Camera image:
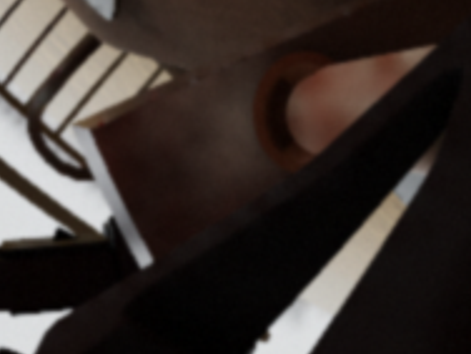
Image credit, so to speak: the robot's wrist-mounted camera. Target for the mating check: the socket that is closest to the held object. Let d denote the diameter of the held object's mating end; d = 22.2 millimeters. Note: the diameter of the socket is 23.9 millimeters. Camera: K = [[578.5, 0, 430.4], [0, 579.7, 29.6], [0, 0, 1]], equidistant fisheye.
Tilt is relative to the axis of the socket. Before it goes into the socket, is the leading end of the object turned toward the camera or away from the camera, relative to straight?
away
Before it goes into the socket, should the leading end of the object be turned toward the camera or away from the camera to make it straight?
toward
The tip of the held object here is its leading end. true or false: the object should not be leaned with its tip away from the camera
true
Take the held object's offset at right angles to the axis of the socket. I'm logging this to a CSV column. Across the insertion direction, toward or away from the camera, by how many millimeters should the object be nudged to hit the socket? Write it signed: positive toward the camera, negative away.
1.7
